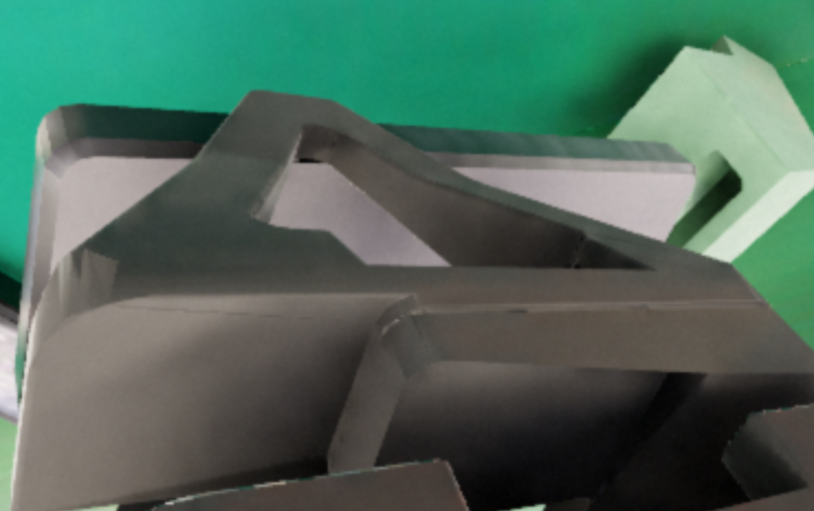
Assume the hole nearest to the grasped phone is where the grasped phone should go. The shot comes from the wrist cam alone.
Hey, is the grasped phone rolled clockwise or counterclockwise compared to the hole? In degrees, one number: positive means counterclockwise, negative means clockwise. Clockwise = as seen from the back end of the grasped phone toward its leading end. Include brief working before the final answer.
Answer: Across its leading end, its midline runs from (606, 322) to (689, 159)
Matched to the hole, that would run from (593, 303) to (706, 177)
So it's rolled about 15° counterclockwise
=> 15

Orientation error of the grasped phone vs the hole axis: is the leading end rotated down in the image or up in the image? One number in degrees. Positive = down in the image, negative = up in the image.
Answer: 5

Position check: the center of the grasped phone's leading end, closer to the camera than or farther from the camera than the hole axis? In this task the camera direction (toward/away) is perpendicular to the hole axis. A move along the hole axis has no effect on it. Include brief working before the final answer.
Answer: Leading end at (645, 245), hole at (662, 233)
Gap along the axis ≈ 12.7 mm
Pushed straight in, it lands at (673, 240)
Its miss has a component of 9.5 px closer to the camera
Scale that way ≈ 3.25 px/mm
Offset = 9.5 / 3.25 = 2.9 mm
=> Closer

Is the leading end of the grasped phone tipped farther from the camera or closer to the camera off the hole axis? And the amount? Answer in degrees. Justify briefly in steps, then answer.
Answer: If it were straight, the grasped phone would be seen about 34° from end-on
It's seen about 44° from end-on
Its back end leans 44 - 34 = 10° farther from the camera, so its leading end points closer to the camera
=> 10 degrees closer
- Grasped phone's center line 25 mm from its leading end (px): (568, 249)
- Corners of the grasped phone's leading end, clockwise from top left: (674, 146), (705, 172), (618, 337), (594, 307)
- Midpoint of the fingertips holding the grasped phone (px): (254, 238)
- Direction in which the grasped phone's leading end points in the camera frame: [0.76, 0.01, 0.65]
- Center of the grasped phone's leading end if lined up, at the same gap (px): (634, 238)
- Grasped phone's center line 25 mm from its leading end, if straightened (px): (583, 256)
